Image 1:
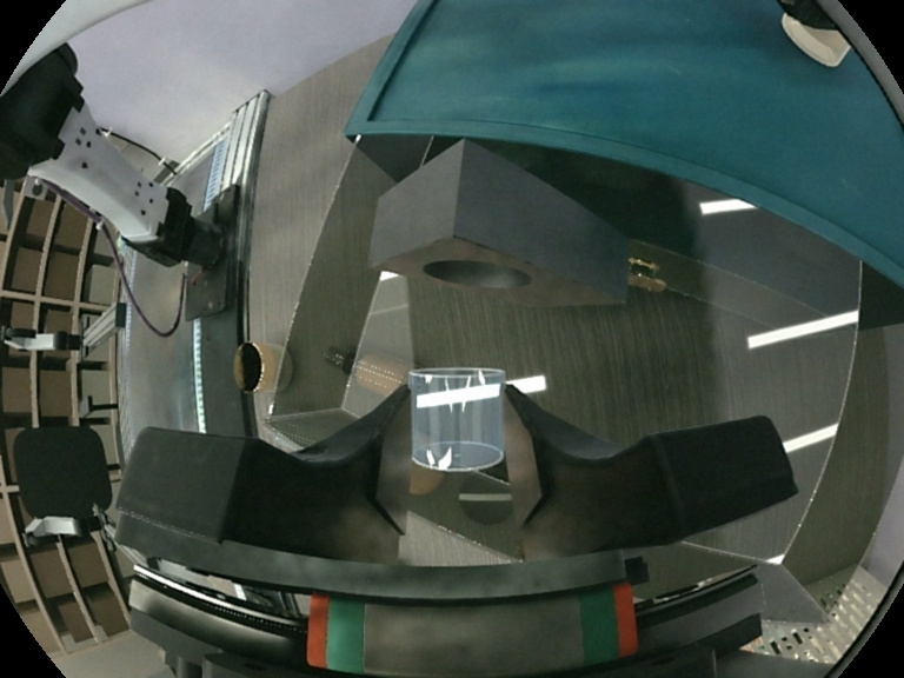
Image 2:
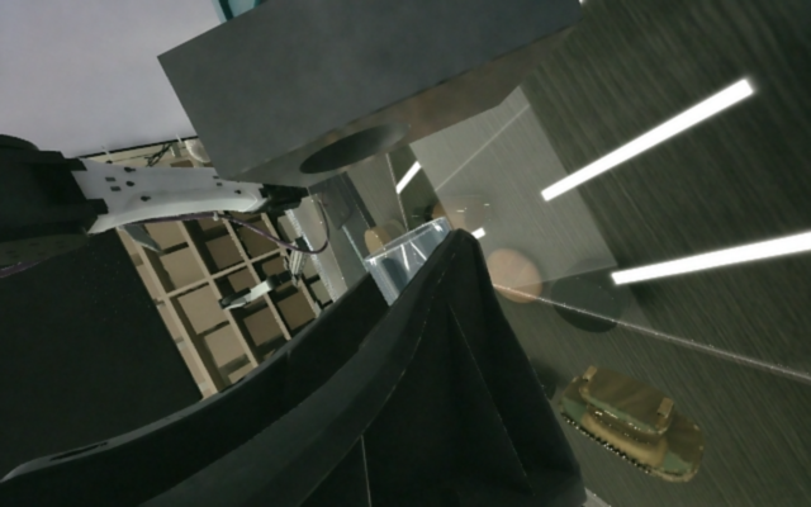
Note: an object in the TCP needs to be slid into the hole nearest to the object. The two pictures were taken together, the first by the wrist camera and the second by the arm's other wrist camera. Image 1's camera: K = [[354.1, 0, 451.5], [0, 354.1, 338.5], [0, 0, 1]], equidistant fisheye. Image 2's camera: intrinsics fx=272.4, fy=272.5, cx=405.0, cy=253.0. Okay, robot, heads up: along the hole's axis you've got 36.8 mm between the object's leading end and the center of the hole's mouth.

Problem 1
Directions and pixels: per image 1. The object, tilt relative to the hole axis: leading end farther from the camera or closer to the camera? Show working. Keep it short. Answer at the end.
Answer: If it were straight, the object would be seen about 93° from end-on
It's seen about 94° from end-on
Its rear end leans 94 - 93 = 1° farther from the camera, so its leading end points closer to the camera
=> closer
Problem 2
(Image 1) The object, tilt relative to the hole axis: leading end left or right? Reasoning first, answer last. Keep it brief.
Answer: Leading end at x=456, y=371
30 mm back along its center line: x=457, y=443
If it were straight, that would be at x=448, y=444
The difference has a component of 8.6 px right
At about 2.46 px/mm, that's 8.6 / 2.46 = 3.5 mm
Its rear end leans asin(3.5 / 30) = 7° that way, so its leading end points left
=> left
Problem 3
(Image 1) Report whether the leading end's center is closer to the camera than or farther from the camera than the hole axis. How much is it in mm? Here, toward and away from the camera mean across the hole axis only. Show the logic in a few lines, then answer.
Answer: Image 1: leading end at x=456, y=371, hole at x=477, y=275
Image 2: leading end at x=403, y=238, hole at x=356, y=150
Let g be the gap along the axis, d the offset away from image 1's camera, and s the offset to the right in image 1
s ≈ -3.8 mm
In image 1 it looks 38.2 mm out along the axis: 0.98 g + 0.22 d = 38.2
In image 2 it looks 4.4 mm across the axis (right is positive): 0.69 d + 0.72 s = 4.4
Solving: g = 36.7 mm, d = 10.3 mm
=> farther, 10.3 mm
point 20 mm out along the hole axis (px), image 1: x=471, y=328
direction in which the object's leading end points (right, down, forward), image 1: [0.00, -1.00, 0.01]
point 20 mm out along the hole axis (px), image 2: x=378, y=203
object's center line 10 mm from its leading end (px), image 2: x=415, y=258
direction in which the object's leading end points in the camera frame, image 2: [-0.47, -0.87, -0.13]
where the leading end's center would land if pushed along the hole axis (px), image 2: x=368, y=151
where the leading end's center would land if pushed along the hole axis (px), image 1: x=467, y=280
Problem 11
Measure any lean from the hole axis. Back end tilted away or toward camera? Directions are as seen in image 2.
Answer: toward
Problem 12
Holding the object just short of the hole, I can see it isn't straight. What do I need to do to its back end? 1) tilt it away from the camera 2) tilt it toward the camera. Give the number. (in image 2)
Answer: 1
